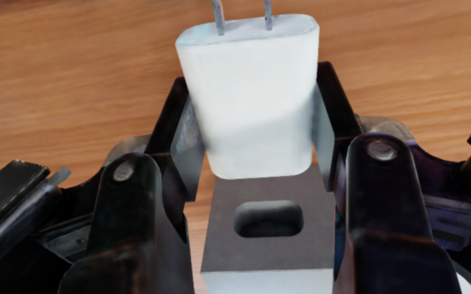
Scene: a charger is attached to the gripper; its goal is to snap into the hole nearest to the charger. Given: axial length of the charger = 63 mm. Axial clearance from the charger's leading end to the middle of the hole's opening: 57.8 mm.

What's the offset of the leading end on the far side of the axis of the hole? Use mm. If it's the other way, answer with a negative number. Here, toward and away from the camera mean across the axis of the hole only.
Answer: -11

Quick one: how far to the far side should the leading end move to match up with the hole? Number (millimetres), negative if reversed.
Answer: 11

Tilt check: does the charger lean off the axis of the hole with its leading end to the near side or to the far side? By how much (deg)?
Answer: 2° to the near side

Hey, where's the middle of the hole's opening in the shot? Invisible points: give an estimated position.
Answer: [268, 218]

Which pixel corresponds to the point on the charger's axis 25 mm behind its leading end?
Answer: [254, 100]

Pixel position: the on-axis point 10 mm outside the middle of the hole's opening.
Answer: [266, 207]

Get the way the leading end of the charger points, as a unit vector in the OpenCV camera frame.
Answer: [0.11, 0.75, 0.65]

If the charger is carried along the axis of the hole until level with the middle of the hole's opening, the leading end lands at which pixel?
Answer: [268, 235]
